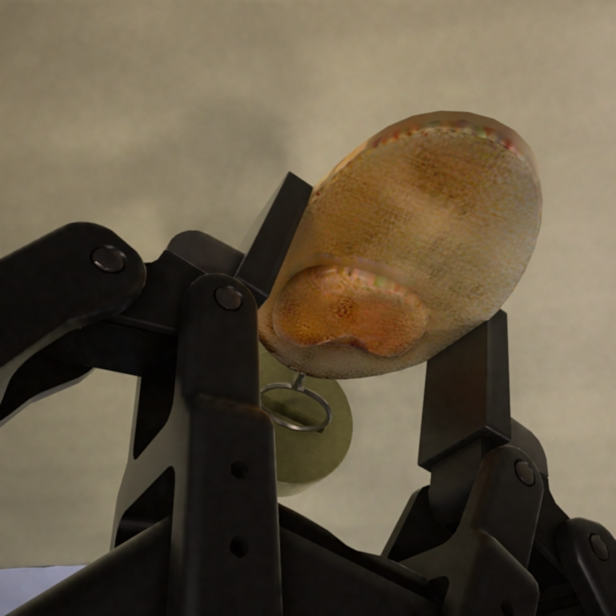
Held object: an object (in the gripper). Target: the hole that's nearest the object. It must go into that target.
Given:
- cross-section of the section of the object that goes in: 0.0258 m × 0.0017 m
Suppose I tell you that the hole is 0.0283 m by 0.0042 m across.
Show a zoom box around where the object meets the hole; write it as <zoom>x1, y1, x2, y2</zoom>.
<zoom>180, 260, 440, 520</zoom>
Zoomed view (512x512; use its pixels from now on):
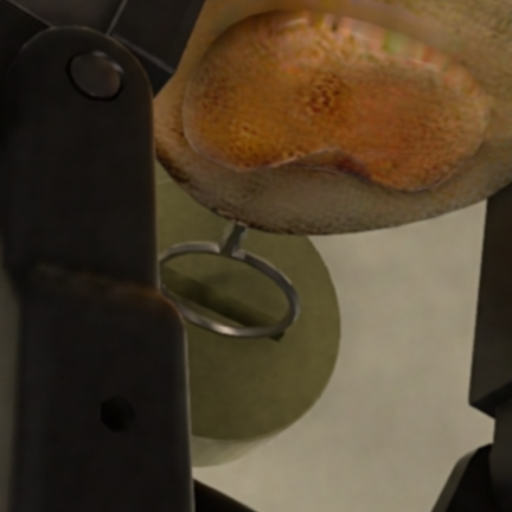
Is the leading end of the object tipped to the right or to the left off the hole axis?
left
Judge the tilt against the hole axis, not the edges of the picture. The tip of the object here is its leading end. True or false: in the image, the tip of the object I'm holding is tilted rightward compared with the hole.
False
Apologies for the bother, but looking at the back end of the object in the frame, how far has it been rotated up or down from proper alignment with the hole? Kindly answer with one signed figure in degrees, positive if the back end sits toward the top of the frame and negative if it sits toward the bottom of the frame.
+3°
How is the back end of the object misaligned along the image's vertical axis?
Tilted up
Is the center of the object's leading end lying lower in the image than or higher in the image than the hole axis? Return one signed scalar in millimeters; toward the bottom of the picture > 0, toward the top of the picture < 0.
5
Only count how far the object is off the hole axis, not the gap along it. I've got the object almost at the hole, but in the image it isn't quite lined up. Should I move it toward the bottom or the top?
top
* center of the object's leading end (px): [194, 322]
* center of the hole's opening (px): [215, 301]
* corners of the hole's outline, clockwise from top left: [149, 258], [287, 324], [281, 344], [141, 277]
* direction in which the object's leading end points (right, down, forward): [-0.42, 0.54, 0.73]
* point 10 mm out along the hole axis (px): [235, 280]
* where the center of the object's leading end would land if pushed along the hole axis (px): [191, 325]
